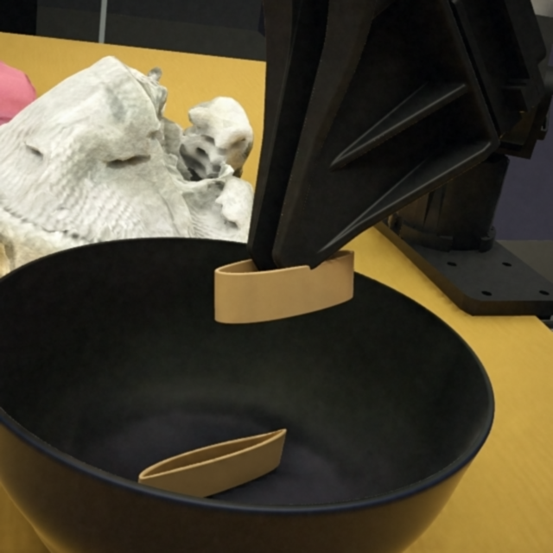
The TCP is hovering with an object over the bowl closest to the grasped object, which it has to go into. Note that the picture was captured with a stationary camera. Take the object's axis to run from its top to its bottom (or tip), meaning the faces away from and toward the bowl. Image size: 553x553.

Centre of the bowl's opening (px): (236, 339)
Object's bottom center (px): (285, 309)
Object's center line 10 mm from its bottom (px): (285, 278)
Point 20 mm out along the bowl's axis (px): (244, 284)
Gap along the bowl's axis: 15.1 mm
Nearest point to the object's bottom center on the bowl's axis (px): (242, 297)
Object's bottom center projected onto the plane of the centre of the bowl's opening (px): (277, 350)

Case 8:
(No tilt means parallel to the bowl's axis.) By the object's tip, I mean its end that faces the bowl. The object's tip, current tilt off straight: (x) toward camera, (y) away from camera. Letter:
x

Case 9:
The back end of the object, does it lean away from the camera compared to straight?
Yes

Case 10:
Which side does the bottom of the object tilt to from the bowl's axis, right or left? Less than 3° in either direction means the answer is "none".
Right

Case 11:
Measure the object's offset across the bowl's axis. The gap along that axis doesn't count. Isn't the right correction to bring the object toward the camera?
No

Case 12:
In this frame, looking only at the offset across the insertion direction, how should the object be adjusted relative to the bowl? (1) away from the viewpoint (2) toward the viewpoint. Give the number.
1
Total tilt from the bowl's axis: 13°
